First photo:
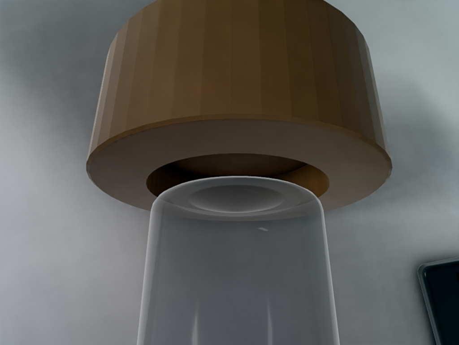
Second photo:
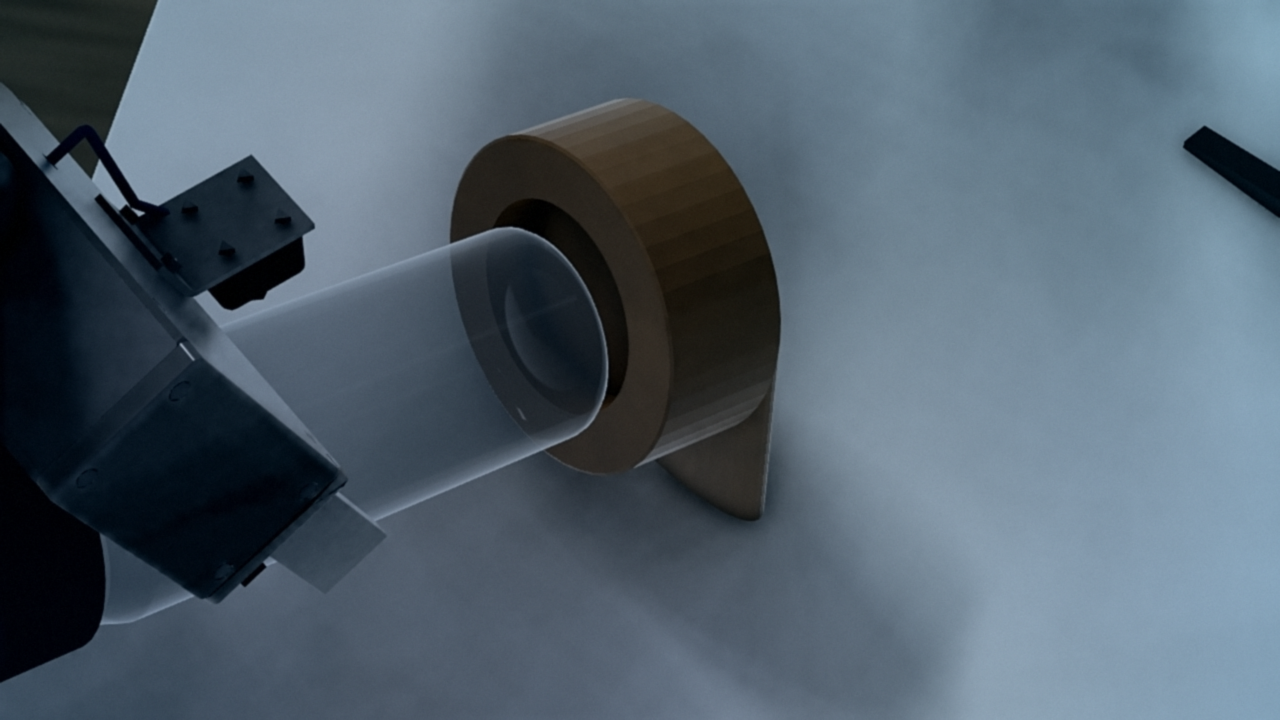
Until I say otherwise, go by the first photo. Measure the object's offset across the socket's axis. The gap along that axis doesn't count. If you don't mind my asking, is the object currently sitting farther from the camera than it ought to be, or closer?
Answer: farther
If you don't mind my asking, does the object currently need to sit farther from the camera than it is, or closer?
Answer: closer
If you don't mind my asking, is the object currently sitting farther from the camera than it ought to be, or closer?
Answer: farther
